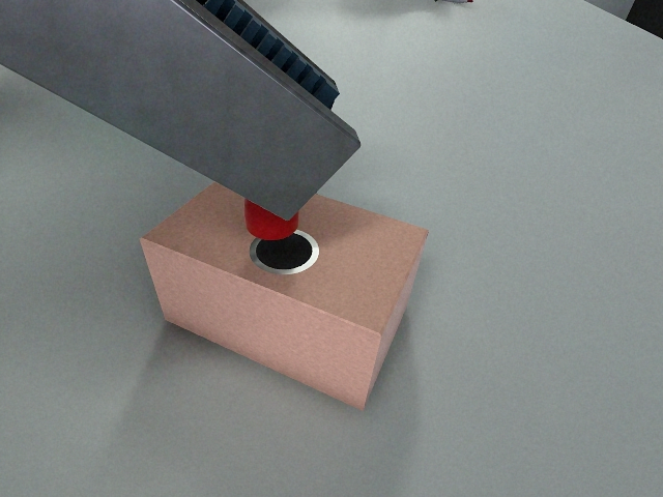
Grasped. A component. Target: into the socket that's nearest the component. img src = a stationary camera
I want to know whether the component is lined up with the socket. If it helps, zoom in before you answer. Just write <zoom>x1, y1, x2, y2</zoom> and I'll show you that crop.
<zoom>230, 200, 360, 330</zoom>
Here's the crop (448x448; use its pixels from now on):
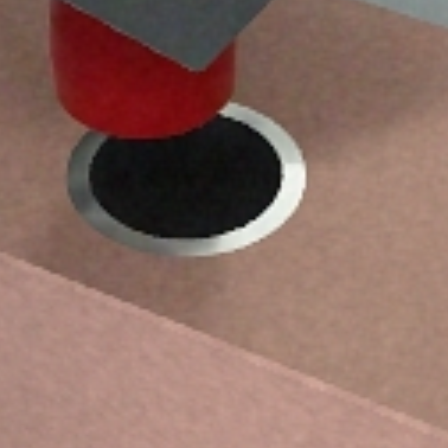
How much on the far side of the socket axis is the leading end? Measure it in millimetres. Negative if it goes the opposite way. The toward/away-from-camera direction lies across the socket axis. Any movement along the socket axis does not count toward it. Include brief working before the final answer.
Leading end at (146, 80), socket at (186, 171)
Gap along the axis ≈ 8.0 mm
Pushed straight in, it lands at (148, 157)
Its miss has a component of 15.3 px to the far side
Scale that way ≈ 8.2 px/mm
Offset = 15.3 / 8.2 = 1.9 mm
Answer: +1.9
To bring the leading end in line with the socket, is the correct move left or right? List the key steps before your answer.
Leading end at (146, 80), socket at (186, 171)
Gap along the axis ≈ 8.0 mm
Pushed straight in, it lands at (148, 157)
Its miss has a component of 37.7 px left
Scale that way ≈ 12.41 px/mm
Offset = 37.7 / 12.41 = 3.0 mm
Answer: Right
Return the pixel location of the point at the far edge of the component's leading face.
(145, 24)
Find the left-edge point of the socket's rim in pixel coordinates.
(88, 174)
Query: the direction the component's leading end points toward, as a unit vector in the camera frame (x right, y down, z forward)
[-0.05, 0.73, 0.68]
